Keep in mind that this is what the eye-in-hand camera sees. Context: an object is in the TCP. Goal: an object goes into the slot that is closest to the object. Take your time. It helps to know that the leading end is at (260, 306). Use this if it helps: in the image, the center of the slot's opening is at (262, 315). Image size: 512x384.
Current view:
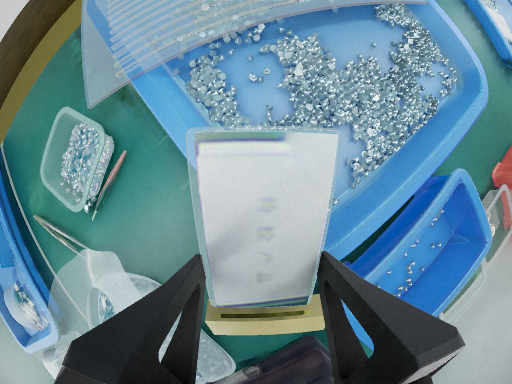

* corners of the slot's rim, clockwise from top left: (220, 313), (304, 310), (304, 314), (220, 318)
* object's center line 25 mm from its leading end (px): (261, 278)
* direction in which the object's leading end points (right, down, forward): [-0.01, 0.90, 0.43]
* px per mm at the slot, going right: 1.4
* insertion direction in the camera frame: [0.08, 0.82, 0.57]
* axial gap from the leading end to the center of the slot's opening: 28.6 mm
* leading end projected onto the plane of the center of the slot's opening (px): (263, 323)
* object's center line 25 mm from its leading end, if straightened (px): (257, 285)

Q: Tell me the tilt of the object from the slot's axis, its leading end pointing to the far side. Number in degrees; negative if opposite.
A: -8.8

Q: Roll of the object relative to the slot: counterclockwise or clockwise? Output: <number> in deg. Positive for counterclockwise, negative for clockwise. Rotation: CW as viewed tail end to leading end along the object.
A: 1.5

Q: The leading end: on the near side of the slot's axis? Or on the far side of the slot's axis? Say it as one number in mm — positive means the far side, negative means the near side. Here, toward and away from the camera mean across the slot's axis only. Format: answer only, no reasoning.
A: -6.7

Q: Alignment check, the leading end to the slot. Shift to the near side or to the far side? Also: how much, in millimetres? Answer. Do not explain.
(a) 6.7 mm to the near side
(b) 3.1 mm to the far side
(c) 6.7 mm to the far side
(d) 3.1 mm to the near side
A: c

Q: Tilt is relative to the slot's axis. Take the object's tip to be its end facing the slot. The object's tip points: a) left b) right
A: a

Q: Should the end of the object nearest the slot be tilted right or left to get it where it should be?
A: right
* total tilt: 10.7 degrees
